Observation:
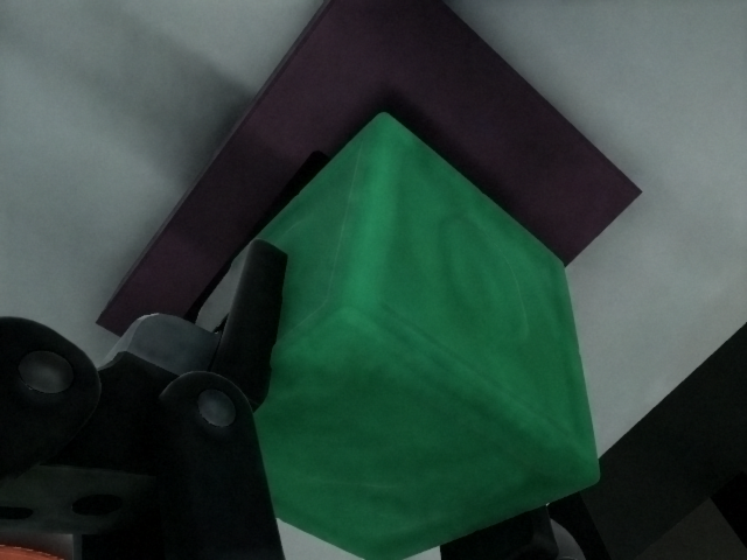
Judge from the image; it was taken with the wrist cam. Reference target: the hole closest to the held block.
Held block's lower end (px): (393, 259)
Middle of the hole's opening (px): (337, 303)
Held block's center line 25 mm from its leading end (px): (383, 342)
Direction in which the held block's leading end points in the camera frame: [0.10, -0.67, 0.73]
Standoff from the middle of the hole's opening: 11.9 mm
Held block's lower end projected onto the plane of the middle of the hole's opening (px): (388, 238)
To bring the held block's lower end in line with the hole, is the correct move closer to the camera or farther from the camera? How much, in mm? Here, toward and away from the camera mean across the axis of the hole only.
15.8 mm farther
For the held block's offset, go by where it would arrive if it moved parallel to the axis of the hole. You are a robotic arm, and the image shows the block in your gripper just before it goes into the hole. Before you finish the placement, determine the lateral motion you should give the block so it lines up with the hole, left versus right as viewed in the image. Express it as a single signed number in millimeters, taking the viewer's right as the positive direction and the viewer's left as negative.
-14.8 mm
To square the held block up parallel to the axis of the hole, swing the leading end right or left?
Left
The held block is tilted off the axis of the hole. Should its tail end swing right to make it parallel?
Yes
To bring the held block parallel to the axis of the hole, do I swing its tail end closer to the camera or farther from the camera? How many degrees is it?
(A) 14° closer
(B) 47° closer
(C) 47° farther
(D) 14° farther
A
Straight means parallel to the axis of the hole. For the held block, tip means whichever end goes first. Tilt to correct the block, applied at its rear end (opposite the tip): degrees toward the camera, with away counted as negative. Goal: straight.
14°
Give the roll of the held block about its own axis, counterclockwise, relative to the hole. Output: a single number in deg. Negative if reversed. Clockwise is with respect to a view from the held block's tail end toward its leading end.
-1
